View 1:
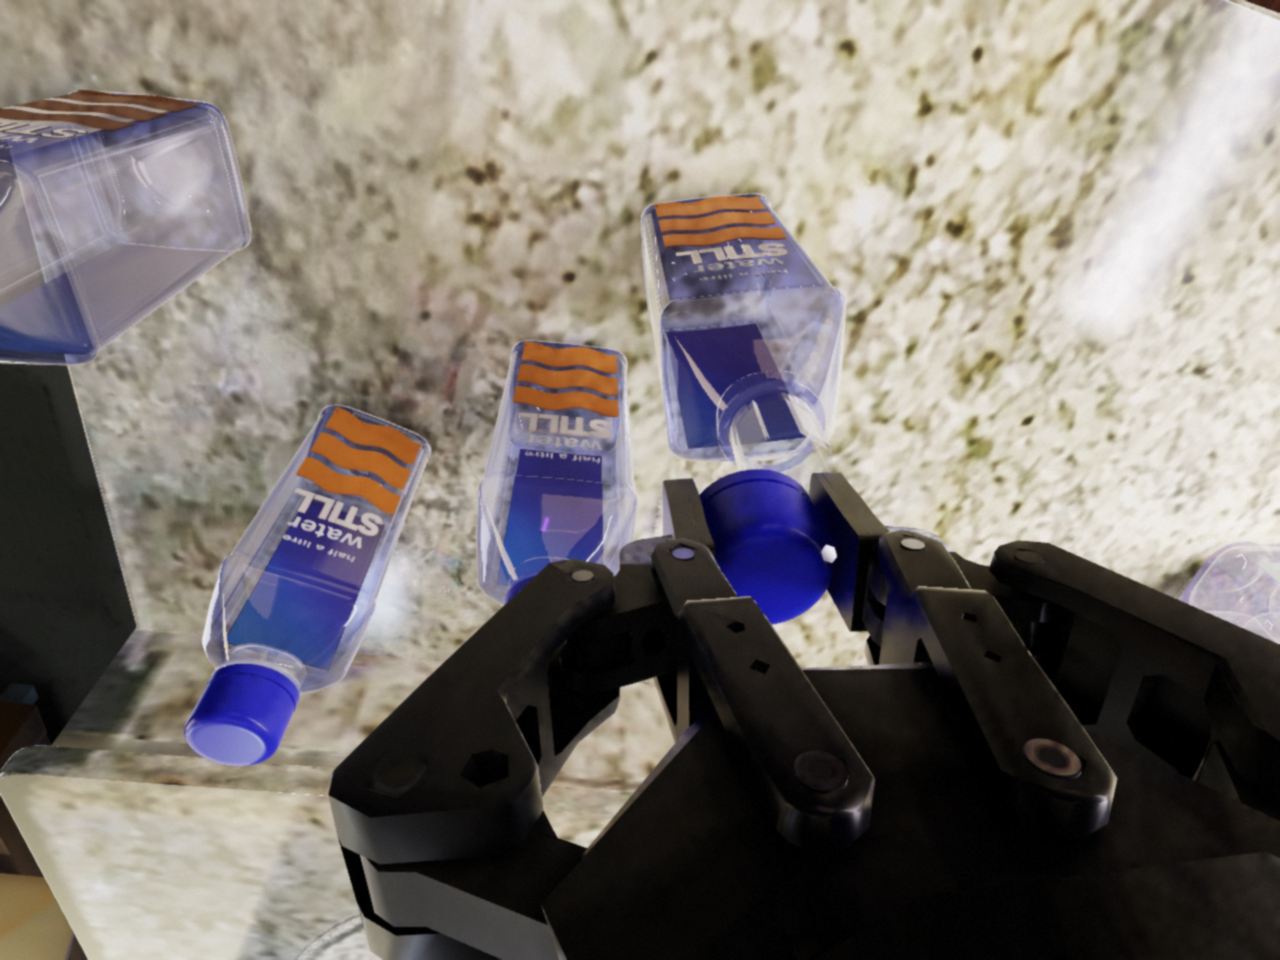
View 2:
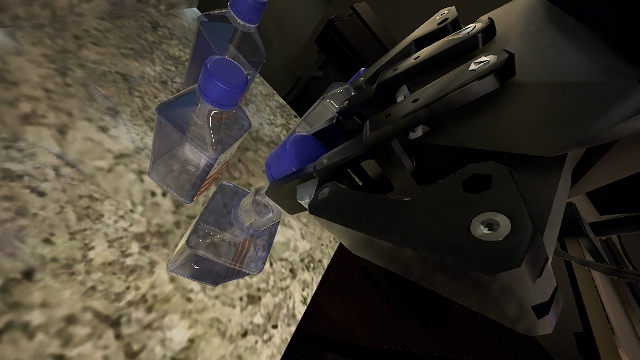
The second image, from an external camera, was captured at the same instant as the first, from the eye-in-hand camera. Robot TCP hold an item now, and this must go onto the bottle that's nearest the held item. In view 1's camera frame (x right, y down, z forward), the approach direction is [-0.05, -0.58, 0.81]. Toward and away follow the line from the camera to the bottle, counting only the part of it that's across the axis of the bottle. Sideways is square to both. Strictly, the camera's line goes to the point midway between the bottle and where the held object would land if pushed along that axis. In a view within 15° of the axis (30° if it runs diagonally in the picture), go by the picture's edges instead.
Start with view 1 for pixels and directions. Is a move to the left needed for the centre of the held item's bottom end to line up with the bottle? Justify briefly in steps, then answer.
Leading end at (750, 522), bottle at (787, 469)
Gap along the axis ≈ 19.4 mm
Pushed straight on, it lands at (737, 477)
Its miss has a component of 49.8 px to the left
Scale that way ≈ 3.72 px/mm
Offset = 49.8 / 3.72 = 13.4 mm
=> No
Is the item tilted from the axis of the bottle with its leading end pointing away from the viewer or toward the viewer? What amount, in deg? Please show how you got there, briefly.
Leading end at (750, 522)
20 mm back along its center line: (765, 575)
If it were straight, that would be at (765, 577)
The difference has a component of 2.0 px toward the viewer
At about 3.18 px/mm, that's 2.0 / 3.18 = 0.6 mm
Its back end leans asin(0.6 / 20) = 2° that way, so its leading end points away from the viewer
=> Away, 2°
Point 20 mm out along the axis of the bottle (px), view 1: (805, 515)
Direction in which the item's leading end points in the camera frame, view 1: [-0.04, -0.55, 0.83]
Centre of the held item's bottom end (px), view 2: (289, 172)
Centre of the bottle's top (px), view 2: (269, 203)
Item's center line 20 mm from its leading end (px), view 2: (309, 157)
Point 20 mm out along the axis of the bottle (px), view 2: (284, 191)
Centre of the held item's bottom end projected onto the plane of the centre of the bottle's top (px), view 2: (275, 185)
